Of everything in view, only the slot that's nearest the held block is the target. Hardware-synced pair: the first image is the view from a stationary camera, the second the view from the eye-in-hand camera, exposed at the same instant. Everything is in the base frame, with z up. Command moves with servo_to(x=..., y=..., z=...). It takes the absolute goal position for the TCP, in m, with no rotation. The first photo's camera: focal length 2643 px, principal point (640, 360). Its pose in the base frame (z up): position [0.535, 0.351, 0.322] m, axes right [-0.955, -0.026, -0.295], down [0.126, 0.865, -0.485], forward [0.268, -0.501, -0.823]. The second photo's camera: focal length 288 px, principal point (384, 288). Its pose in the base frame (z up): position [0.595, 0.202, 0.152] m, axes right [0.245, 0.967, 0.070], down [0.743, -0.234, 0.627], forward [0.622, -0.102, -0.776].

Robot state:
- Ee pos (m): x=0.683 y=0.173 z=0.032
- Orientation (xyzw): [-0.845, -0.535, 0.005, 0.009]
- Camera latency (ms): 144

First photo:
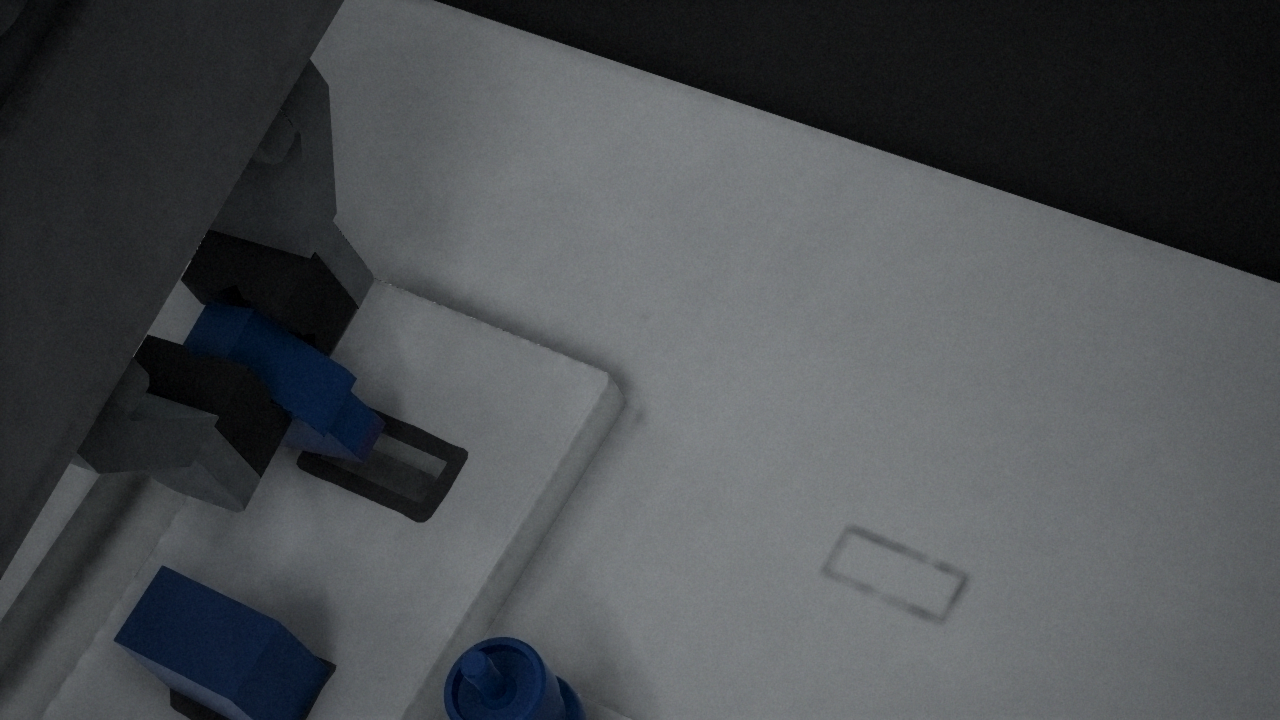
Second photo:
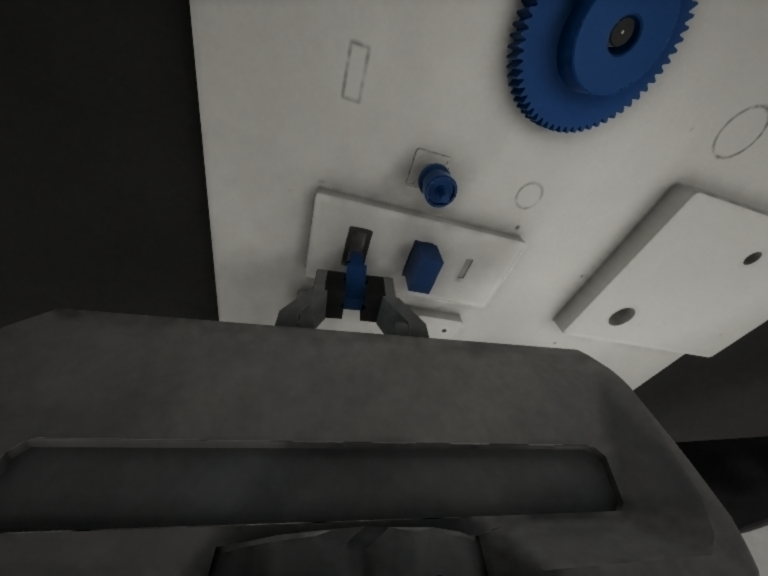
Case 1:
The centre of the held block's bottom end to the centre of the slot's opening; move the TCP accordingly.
servo_to(x=0.676, y=0.176, z=0.028)
